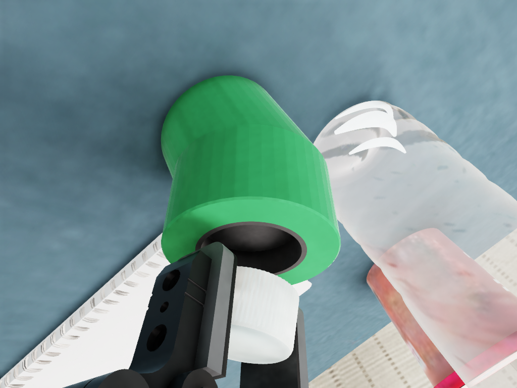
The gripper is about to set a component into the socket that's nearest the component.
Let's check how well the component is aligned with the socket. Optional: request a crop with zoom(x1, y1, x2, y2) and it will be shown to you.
zoom(170, 210, 340, 380)
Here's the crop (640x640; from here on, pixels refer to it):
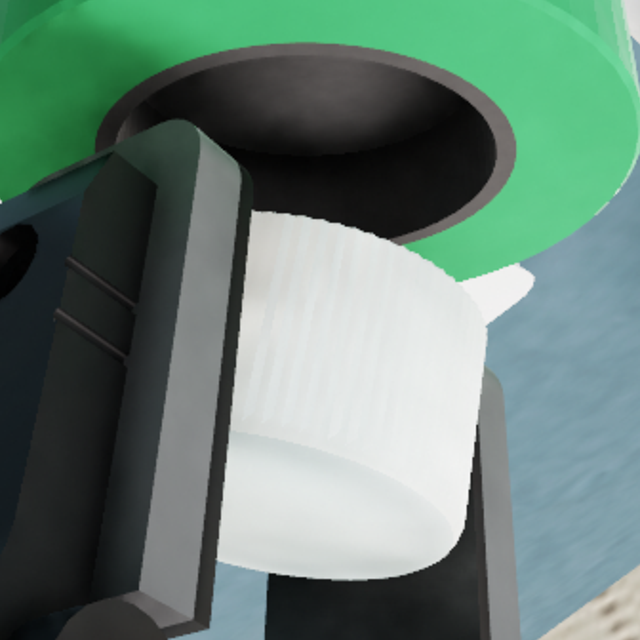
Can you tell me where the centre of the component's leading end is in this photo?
[299, 307]
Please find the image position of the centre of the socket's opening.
[306, 162]
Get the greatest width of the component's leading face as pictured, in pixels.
375 px
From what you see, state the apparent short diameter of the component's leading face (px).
168 px
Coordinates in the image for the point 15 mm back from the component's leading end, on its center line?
[265, 477]
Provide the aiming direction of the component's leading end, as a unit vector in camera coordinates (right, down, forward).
[0.17, -0.74, 0.65]
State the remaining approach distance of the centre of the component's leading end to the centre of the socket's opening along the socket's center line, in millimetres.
12.5 mm
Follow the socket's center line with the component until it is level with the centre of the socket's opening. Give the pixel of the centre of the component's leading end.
[301, 181]
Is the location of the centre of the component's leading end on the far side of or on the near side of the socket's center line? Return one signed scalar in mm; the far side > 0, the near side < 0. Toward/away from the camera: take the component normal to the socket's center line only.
+3.4
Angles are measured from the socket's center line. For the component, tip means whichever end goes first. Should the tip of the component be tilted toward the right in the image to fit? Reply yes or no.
no
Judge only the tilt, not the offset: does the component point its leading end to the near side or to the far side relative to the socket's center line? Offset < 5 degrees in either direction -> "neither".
neither
